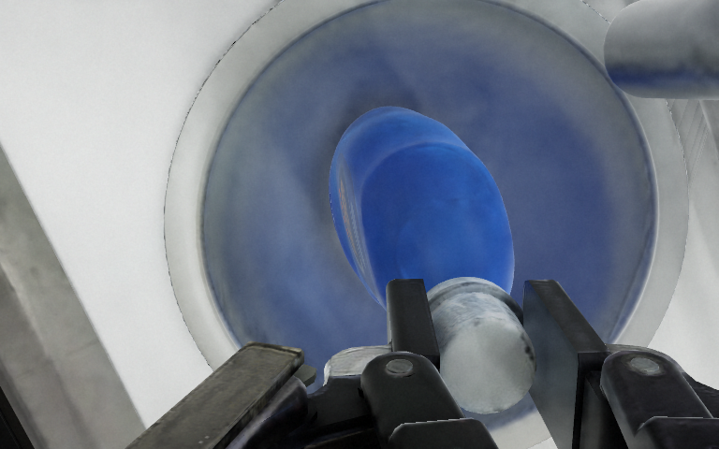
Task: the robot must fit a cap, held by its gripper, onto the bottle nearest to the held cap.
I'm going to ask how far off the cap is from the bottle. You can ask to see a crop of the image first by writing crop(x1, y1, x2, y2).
crop(300, 160, 520, 380)
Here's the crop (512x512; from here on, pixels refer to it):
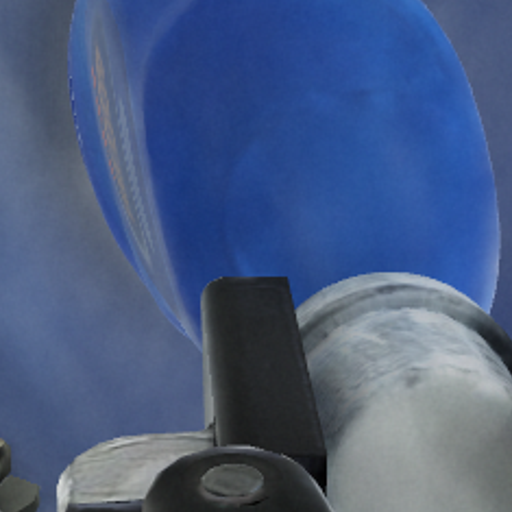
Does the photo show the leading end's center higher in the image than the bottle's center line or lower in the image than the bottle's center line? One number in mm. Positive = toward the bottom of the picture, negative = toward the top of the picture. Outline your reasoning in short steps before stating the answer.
Leading end at x=385, y=403, bottle at x=361, y=264
Gap along the axis ≈ 28.2 mm
Pushed straight on, it lands at x=331, y=323
Its miss has a component of 57.9 px toward the bottom of the picture
Scale that way ≈ 8.93 px/mm
Offset = 57.9 / 8.93 = 6.5 mm
Final answer: 6.5
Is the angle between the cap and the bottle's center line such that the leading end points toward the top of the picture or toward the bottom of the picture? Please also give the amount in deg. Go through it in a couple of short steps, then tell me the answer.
Leading end at x=385, y=403
20 mm back along its center line: x=427, y=466
If it were straight, that would be at x=435, y=477
The difference has a component of 11.1 px toward the top of the picture
At about 11.38 px/mm, that's 11.1 / 11.38 = 1.0 mm
Its back end leans asin(1.0 / 20) = 3° that way, so its leading end points toward the bottom of the picture
Final answer: Down, 3°
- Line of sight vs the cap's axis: 18°
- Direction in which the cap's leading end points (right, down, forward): [-0.05, -0.13, 0.99]
